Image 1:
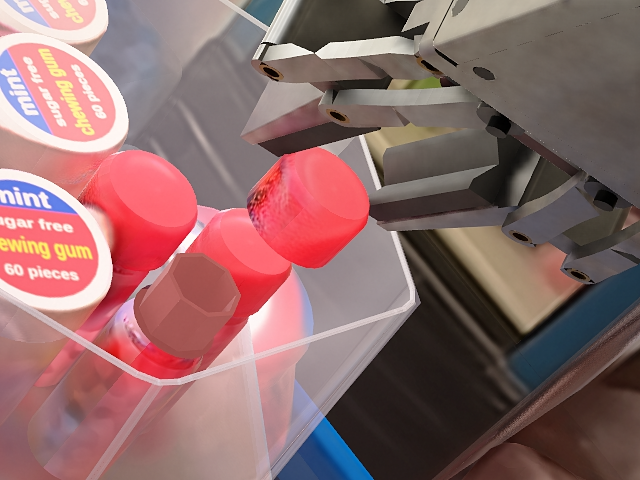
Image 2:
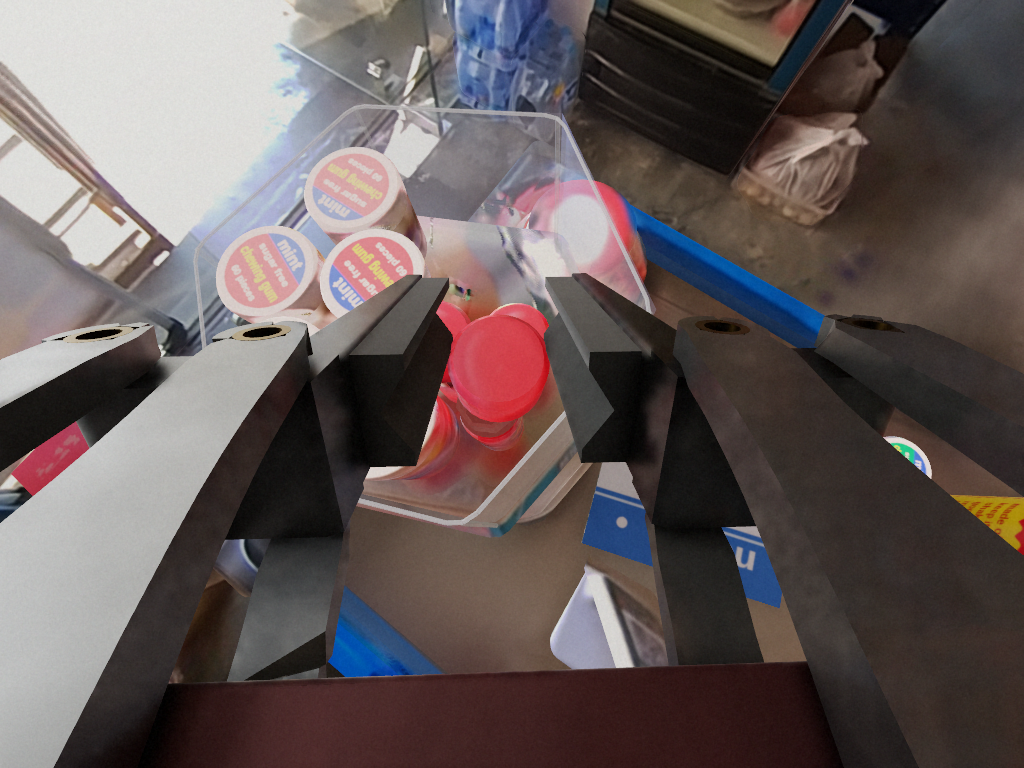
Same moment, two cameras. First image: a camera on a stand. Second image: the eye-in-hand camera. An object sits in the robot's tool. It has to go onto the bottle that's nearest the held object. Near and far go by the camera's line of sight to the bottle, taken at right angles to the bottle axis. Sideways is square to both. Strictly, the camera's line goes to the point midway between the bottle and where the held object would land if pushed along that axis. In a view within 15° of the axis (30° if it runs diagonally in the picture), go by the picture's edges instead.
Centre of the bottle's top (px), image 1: [205, 284]
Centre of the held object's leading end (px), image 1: [289, 226]
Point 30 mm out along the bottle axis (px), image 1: [260, 219]
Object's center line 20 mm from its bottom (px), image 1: [333, 180]
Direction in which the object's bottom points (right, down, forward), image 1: [-0.60, 0.60, 0.53]
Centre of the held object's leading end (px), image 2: [499, 377]
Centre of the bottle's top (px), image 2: [484, 399]
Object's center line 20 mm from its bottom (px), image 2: [498, 357]
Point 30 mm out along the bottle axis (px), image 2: [475, 381]
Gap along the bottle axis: 32 mm
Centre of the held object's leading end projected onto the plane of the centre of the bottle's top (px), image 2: [504, 397]
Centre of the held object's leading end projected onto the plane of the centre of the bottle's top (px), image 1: [229, 295]

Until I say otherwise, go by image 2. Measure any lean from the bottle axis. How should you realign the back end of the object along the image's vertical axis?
Tilt it down

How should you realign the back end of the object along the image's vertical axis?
Tilt it down

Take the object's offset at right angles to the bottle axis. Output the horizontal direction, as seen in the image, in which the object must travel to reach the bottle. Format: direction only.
left

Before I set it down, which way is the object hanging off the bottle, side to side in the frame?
Right

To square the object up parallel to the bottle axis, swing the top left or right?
Left

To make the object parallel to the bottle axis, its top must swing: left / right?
Left

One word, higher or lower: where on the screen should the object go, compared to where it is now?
lower
